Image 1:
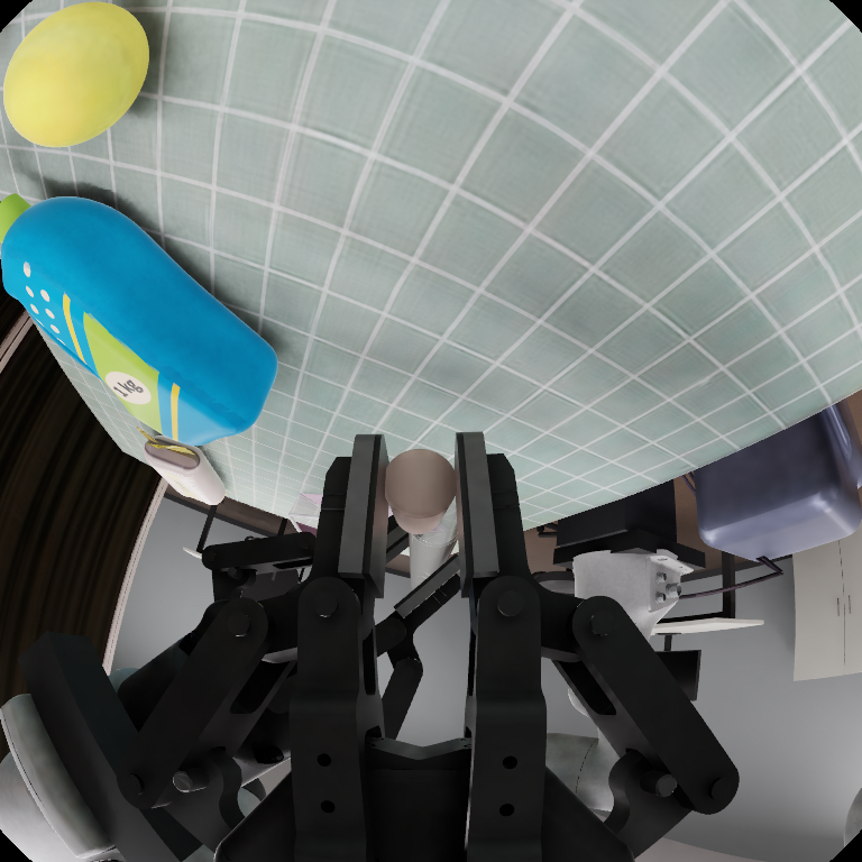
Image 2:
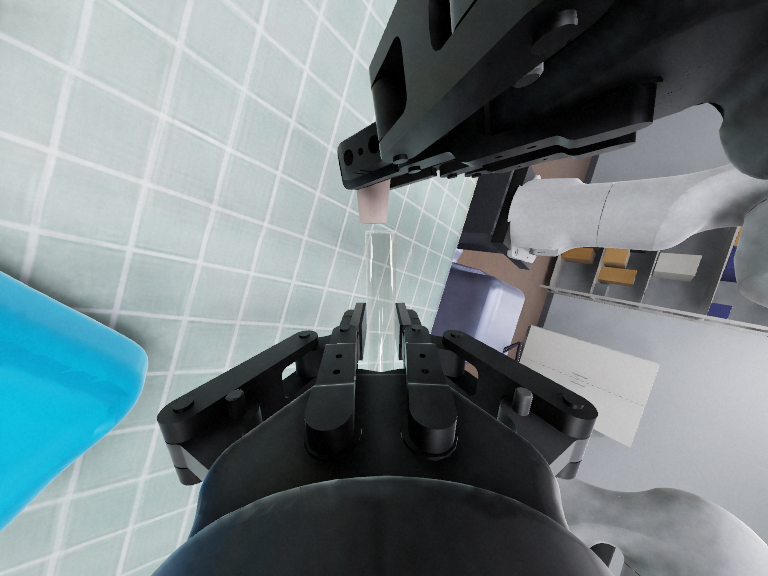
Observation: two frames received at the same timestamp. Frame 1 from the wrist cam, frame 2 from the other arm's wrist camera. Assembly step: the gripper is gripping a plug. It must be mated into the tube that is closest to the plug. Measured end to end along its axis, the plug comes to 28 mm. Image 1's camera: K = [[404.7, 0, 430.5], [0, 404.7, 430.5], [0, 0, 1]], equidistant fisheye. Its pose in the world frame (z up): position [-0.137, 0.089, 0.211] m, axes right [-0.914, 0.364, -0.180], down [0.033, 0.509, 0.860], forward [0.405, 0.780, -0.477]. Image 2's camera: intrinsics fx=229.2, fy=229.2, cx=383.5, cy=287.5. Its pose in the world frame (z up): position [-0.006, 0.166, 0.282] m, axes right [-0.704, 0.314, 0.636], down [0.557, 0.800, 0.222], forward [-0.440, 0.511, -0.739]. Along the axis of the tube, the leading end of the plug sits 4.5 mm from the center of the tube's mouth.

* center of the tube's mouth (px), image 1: x=436, y=518
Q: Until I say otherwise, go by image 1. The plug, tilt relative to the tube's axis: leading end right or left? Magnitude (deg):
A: 0°
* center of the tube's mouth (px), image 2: x=381, y=231
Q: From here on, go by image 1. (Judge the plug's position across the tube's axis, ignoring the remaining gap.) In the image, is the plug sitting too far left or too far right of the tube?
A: Left
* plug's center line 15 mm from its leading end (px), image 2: x=373, y=195
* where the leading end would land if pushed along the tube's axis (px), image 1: x=417, y=515
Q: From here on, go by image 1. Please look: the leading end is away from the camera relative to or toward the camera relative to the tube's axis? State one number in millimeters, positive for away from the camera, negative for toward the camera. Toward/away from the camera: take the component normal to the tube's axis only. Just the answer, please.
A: 0
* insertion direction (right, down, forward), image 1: [-0.04, 0.47, 0.88]
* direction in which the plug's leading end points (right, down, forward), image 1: [-0.05, 0.47, 0.88]
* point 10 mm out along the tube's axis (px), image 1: x=437, y=509
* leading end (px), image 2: x=373, y=223
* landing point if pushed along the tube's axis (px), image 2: x=373, y=231
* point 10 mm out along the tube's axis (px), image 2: x=381, y=213
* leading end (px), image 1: x=418, y=511
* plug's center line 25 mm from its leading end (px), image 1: x=419, y=484
